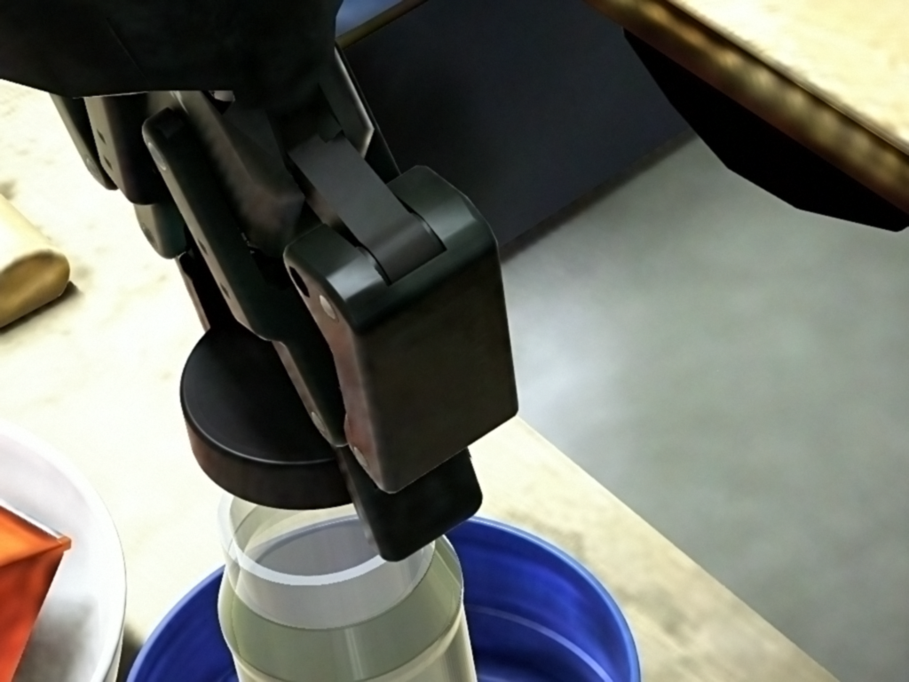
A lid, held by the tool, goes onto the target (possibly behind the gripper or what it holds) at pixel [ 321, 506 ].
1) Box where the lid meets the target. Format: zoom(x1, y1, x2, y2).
zoom(70, 120, 520, 570)
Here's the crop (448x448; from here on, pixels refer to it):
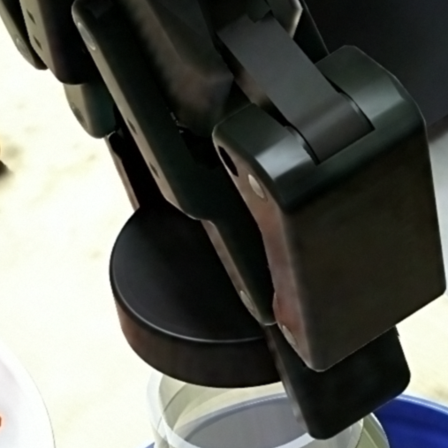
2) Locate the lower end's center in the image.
(251, 292)
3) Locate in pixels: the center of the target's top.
(249, 385)
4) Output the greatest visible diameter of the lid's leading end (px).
268
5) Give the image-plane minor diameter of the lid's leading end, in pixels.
182
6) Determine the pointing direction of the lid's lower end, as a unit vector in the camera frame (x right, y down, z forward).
[0.13, 0.73, 0.67]
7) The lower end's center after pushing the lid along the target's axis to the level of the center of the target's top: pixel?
(270, 384)
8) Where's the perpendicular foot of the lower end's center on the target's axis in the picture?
(229, 293)
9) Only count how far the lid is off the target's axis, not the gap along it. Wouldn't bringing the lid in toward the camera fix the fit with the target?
No
